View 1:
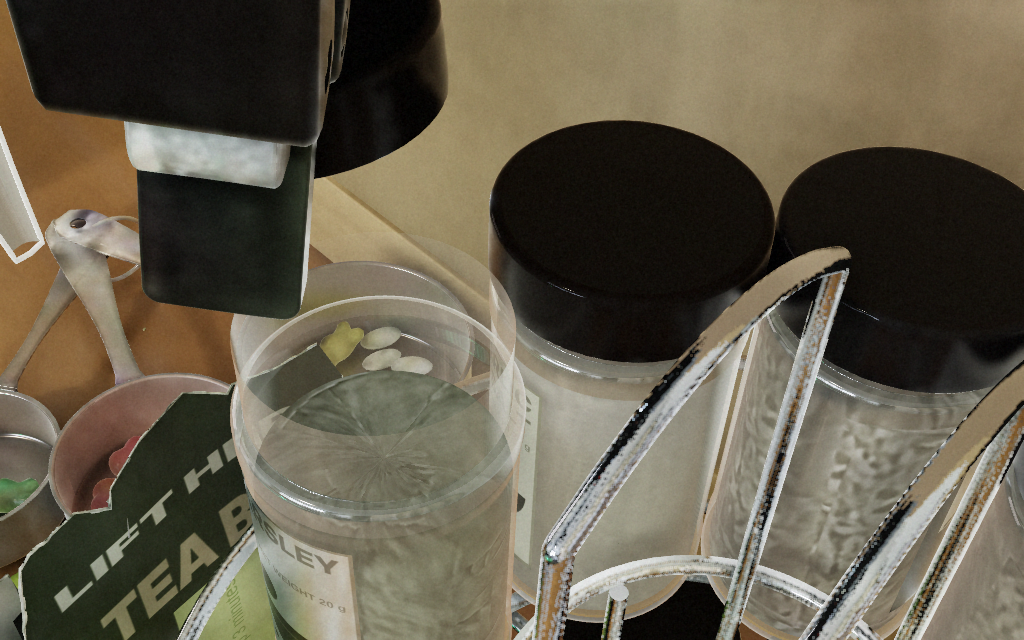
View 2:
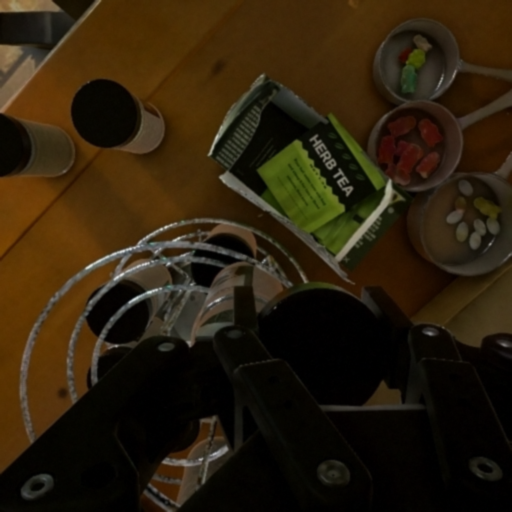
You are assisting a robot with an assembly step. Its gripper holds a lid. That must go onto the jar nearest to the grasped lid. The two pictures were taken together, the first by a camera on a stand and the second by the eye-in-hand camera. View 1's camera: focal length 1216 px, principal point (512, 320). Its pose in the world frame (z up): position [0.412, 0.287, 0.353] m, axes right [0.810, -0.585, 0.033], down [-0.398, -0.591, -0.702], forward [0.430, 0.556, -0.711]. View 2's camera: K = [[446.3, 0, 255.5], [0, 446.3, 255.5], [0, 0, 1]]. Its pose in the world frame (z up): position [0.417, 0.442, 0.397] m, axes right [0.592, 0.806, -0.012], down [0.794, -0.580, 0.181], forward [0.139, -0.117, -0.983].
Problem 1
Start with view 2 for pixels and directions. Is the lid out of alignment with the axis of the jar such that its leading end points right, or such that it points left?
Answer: Left

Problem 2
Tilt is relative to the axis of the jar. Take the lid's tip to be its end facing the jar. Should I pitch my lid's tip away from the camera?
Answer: No.

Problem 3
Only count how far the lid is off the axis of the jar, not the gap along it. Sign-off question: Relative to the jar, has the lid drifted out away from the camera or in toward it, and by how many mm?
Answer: In toward the camera, 10.8 mm
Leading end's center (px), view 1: (294, 93)
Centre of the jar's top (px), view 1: (379, 393)
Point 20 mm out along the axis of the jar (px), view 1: (372, 296)
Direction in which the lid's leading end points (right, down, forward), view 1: [0.05, 0.74, 0.67]
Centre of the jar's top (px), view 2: (241, 343)
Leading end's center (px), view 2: (313, 345)
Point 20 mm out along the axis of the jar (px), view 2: (238, 362)
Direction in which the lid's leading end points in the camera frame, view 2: [-0.04, -0.10, 0.99]
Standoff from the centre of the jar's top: 34.2 mm
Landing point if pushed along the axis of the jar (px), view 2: (304, 314)
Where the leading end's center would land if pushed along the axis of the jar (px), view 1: (314, 267)

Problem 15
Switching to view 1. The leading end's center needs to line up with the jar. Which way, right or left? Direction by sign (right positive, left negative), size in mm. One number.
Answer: 8.2
